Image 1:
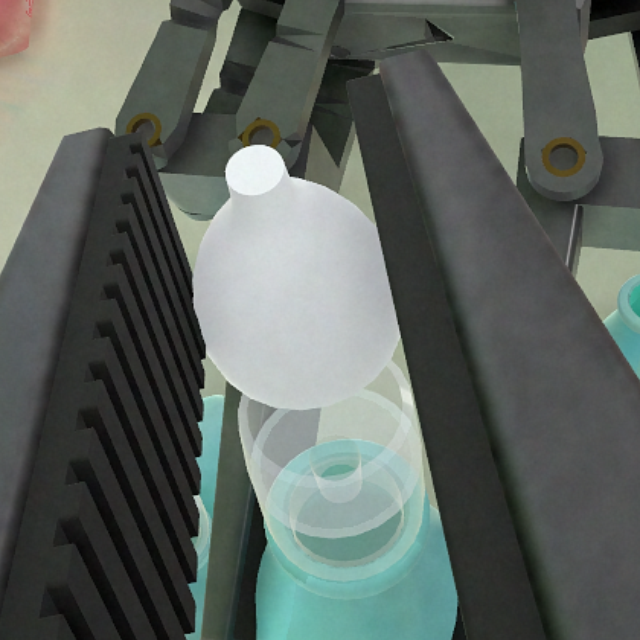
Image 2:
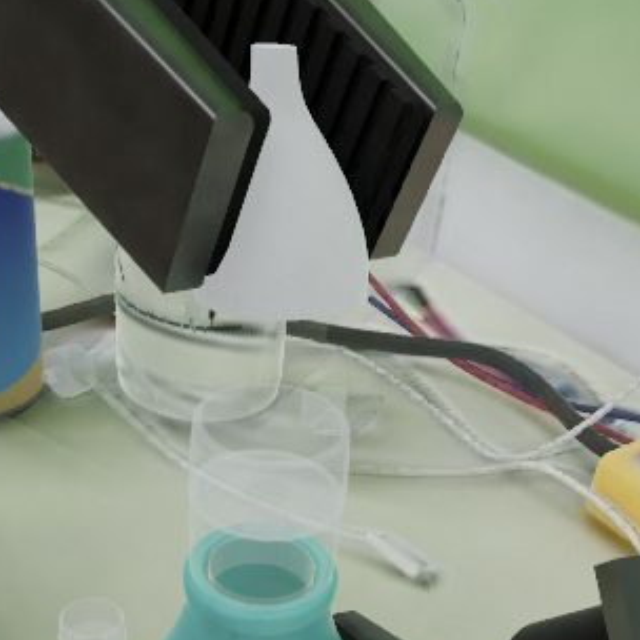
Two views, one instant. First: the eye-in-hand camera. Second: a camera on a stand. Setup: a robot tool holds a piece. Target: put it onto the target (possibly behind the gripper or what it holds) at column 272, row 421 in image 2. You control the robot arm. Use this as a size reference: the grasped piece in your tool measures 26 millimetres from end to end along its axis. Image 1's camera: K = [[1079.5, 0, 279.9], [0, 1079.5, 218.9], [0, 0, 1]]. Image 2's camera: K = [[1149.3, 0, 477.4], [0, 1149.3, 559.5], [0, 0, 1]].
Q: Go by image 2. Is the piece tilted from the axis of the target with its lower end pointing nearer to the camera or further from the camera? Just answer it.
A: Nearer
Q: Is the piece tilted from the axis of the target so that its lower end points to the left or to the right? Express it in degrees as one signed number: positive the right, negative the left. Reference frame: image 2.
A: 6
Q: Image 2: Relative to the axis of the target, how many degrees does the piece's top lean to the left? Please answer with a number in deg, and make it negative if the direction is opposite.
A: 6
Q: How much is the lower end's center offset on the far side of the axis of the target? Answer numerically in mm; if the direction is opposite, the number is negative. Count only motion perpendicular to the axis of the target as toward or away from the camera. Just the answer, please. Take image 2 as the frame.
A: 0.3
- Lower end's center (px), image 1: [303, 315]
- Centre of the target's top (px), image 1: [324, 406]
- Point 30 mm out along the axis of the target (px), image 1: [282, 221]
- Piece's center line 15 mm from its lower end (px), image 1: [278, 239]
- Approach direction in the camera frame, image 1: [0.15, 0.67, 0.73]
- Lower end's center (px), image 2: [280, 294]
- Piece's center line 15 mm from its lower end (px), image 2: [276, 157]
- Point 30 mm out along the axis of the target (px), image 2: [292, 185]
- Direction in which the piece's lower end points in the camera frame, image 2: [-0.06, 0.87, 0.49]
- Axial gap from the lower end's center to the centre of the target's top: 16.9 mm
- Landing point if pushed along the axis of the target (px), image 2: [270, 419]
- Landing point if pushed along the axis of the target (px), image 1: [324, 409]
